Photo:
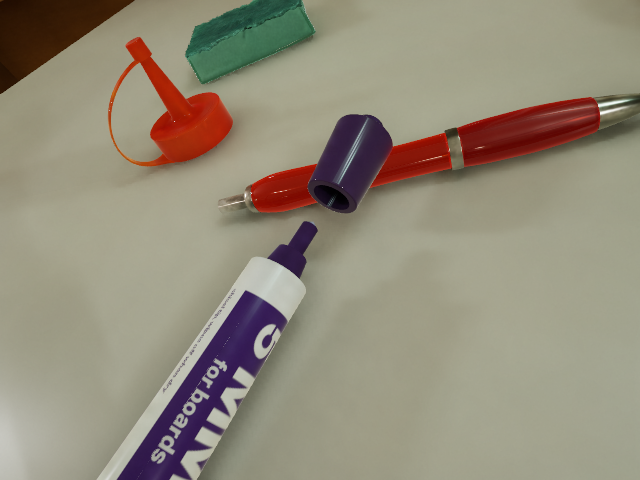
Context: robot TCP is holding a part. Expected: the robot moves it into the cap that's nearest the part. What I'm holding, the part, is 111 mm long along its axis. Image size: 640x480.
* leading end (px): (313, 221)
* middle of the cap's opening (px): (331, 197)
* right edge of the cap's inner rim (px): (348, 207)
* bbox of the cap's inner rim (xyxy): [313, 185, 349, 209]
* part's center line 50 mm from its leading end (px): (209, 383)
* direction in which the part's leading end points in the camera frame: [0.47, -0.77, 0.43]
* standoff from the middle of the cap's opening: 8 mm
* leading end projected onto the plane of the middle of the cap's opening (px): (325, 200)
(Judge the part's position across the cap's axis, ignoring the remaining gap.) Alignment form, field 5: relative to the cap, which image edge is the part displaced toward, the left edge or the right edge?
Left edge
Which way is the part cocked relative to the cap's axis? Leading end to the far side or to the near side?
far side
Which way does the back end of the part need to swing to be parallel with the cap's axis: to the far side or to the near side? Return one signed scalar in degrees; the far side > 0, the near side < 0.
5
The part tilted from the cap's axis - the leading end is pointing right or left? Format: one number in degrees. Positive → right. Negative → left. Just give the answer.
4
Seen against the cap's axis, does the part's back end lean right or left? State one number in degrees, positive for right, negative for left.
-4
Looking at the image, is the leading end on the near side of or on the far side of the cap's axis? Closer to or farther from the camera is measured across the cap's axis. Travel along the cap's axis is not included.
far side
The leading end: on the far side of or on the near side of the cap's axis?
far side
